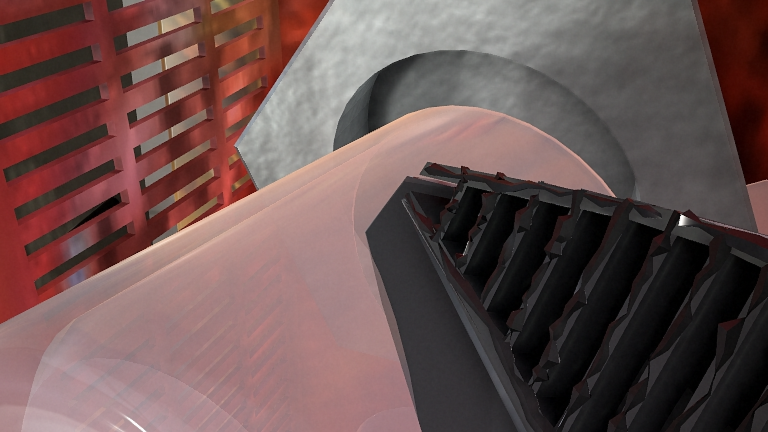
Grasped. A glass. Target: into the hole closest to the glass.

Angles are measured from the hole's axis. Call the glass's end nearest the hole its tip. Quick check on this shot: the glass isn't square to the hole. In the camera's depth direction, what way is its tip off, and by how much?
Away from the camera, 6.0°
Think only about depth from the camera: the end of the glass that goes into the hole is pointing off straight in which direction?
Away from the camera
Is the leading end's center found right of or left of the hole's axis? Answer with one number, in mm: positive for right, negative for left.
+5.2
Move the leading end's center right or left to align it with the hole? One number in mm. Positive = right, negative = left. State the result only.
-5.2
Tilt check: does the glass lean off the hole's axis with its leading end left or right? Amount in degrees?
Right, 14.6°
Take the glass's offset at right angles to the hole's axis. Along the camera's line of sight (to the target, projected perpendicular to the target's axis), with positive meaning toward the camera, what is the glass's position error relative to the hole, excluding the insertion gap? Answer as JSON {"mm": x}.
{"mm": -4.7}
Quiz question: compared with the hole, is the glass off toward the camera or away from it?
Away from it
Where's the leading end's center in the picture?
(487, 265)
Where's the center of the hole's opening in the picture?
(480, 198)
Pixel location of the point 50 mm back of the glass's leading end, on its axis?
(356, 387)
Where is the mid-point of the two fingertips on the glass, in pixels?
(286, 328)
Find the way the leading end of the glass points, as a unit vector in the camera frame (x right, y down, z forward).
[0.47, -0.27, 0.84]
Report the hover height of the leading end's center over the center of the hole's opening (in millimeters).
17.0 mm
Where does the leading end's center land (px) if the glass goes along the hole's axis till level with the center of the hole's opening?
(498, 224)
